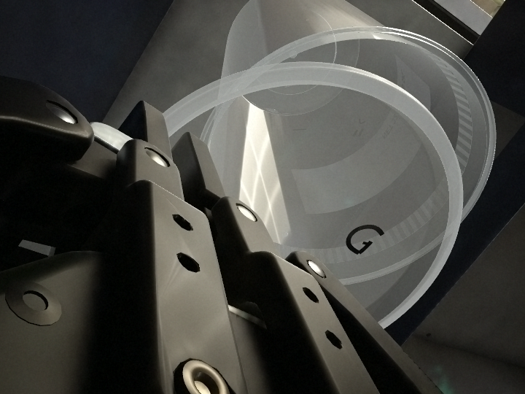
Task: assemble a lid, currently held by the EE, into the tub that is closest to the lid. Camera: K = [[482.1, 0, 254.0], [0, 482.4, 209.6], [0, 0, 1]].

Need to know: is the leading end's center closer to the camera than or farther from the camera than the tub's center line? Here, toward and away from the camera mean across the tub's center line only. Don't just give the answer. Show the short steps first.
Leading end at [284, 233], tub at [344, 180]
Gap along the axis ≈ 31.4 mm
Pushed straight in, it lands at [273, 180]
Its miss has a component of 22.2 px closer to the camera
Scale that way ≈ 2.09 px/mm
Offset = 22.2 / 2.09 = 10.6 mm
=> Closer
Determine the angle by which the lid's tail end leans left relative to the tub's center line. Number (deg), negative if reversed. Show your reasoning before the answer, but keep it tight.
Leading end at [284, 233]
10 mm back along its center line: [291, 252]
If it were straight, that would be at [289, 254]
The difference has a component of 2.6 px right
At about 3.15 px/mm, that's 2.6 / 3.15 = 0.8 mm
Its tail end leans asin(0.8 / 10) = 5° that way, so its leading end points left
=> -5
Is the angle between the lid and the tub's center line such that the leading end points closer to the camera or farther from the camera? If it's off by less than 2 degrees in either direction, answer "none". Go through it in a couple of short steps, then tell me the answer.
If it were straight, the lid would be seen about 41° from end-on
It's seen about 38° from end-on
Its tail end leans 41 - 38 = 3° closer to the camera, so its leading end points farther from the camera
=> Farther
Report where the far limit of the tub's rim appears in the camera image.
[369, 273]
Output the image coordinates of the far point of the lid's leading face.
[323, 331]
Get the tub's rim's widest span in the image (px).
292
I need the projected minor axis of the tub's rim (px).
229
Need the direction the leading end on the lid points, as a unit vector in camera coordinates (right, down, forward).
[-0.15, -0.54, 0.83]
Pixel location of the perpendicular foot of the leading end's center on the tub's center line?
[366, 232]
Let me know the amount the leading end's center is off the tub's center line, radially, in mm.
28.3
